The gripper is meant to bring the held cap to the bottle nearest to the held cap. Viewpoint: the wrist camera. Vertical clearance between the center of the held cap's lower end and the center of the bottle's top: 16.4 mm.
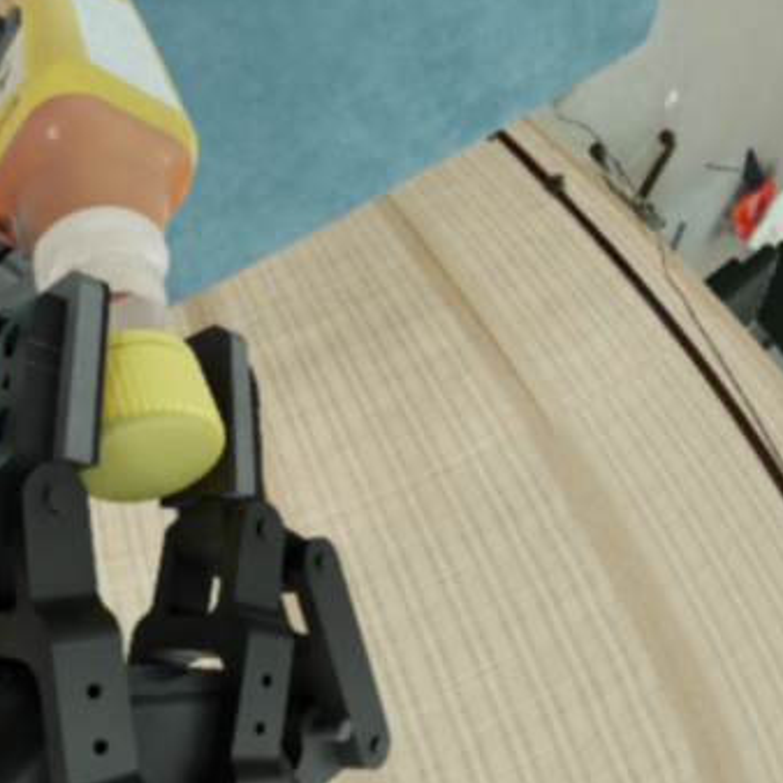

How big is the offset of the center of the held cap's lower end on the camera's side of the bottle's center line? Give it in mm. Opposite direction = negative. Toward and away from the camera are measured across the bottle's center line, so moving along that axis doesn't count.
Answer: 0.3
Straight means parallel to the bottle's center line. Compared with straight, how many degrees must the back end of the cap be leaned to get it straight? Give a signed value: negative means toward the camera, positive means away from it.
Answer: +4°
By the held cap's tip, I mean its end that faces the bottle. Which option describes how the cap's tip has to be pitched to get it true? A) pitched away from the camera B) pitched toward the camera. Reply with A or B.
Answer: B
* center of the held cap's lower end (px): (125, 381)
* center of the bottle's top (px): (113, 325)
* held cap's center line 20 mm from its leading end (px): (148, 457)
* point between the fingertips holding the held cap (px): (137, 346)
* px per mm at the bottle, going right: 4.4
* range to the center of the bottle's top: 15.0 cm
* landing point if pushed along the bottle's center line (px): (113, 324)
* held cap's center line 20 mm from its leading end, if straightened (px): (142, 462)
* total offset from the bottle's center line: 0.3 mm
